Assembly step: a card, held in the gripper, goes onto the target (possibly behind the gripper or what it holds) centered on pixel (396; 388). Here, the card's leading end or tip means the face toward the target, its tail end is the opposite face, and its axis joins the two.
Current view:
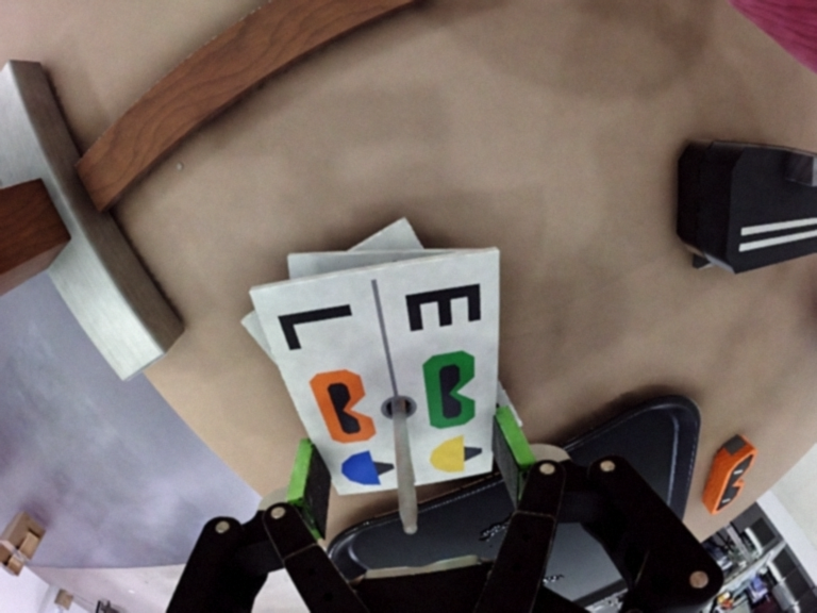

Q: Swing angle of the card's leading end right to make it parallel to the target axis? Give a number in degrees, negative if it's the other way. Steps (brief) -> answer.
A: Leading end at (398, 401)
10 mm back along its center line: (400, 422)
If it were straight, that would be at (399, 420)
The difference has a component of 0.7 px right
At about 2.92 px/mm, that's 0.7 / 2.92 = 0.2 mm
Its tail end leans asin(0.2 / 10) = 1° that way, so its leading end points left
Final answer: 1
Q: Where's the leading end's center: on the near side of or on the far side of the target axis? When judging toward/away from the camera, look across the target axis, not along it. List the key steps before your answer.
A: Leading end at (398, 401), target at (396, 388)
Gap along the axis ≈ 12.2 mm
Pushed straight on, it lands at (396, 382)
Its miss has a component of 6.0 px to the near side
Scale that way ≈ 2.04 px/mm
Offset = 6.0 / 2.04 = 2.9 mm
Final answer: Near side
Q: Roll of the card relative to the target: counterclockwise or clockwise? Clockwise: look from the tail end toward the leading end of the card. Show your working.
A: Across its leading end, its midline runs from (302, 414) to (494, 384)
Matched to the target, that would run from (299, 406) to (493, 393)
So it's rolled about 8° counterclockwise
Final answer: Counterclockwise
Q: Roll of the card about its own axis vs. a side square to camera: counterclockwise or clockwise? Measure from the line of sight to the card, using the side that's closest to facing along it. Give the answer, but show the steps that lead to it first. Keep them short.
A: Across its leading end, its midline runs from (302, 414) to (494, 384)
Square to the camera, that would run from (301, 411) to (494, 388)
So it's rolled about 3° counterclockwise
Final answer: Counterclockwise
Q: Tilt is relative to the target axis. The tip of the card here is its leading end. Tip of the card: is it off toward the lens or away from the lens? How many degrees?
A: Toward the lens, 7°
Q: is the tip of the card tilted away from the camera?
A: no
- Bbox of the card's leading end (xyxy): [251, 246, 495, 489]
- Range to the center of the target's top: 15.0 cm
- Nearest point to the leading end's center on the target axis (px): (398, 407)
